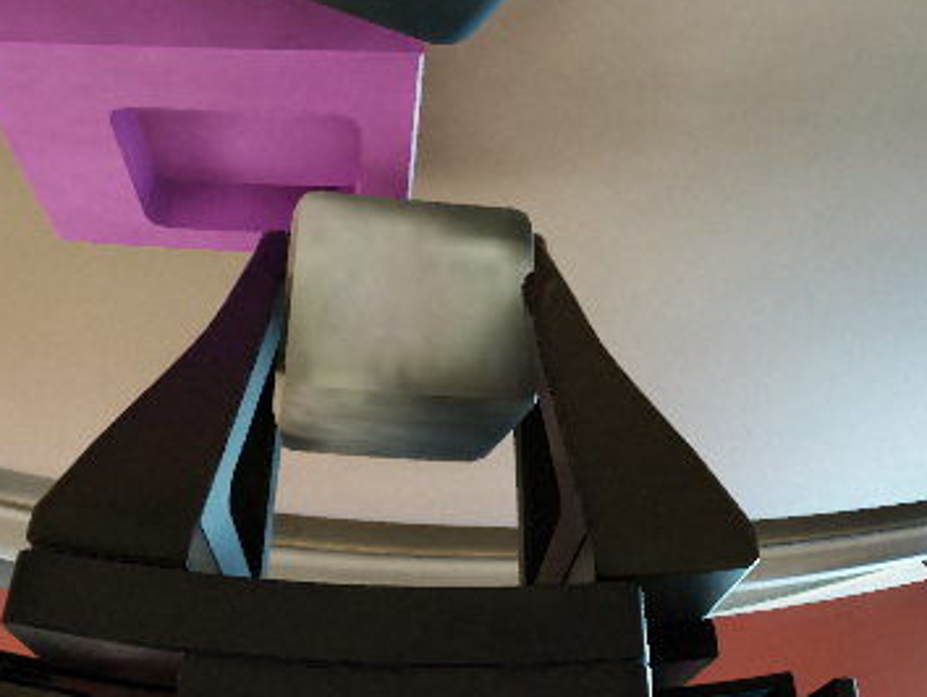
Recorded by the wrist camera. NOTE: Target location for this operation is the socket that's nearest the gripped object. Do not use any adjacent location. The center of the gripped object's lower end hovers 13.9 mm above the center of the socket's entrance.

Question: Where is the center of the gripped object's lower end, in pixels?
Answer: [401, 246]
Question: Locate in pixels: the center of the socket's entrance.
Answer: [242, 178]
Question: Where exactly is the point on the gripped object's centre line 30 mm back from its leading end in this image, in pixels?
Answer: [395, 404]
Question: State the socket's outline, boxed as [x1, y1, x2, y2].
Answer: [103, 106, 360, 235]
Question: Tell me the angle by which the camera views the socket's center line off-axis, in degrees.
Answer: 60 degrees
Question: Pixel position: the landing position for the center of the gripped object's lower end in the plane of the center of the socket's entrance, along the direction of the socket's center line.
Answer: [400, 181]
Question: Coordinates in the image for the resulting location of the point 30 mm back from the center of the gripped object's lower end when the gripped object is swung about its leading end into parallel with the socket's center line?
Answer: [400, 405]
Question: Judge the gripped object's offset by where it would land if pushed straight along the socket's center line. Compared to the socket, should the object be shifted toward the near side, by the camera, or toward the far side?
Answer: Toward the far side, 2 mm.
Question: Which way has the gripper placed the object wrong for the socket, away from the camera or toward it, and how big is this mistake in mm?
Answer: Toward the camera, 2 mm.
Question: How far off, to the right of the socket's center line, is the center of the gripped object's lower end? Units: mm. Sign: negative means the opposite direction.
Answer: 30
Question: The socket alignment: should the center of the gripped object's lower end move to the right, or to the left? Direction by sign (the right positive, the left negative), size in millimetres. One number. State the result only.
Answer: -30
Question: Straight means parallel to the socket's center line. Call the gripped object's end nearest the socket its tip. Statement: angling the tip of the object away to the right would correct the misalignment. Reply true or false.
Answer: false
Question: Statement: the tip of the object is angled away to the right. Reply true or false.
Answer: true
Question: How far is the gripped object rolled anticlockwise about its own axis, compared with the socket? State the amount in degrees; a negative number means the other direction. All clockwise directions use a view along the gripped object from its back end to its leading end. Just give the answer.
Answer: -6
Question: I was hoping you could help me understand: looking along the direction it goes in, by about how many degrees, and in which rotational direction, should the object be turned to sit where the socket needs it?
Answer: 6° counterclockwise
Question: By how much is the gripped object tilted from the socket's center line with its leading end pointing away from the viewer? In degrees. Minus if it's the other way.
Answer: 1
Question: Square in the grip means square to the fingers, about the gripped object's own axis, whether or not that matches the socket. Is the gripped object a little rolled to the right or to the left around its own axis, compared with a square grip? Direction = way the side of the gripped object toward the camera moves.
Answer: Right
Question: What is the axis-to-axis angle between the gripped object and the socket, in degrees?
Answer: 2 degrees
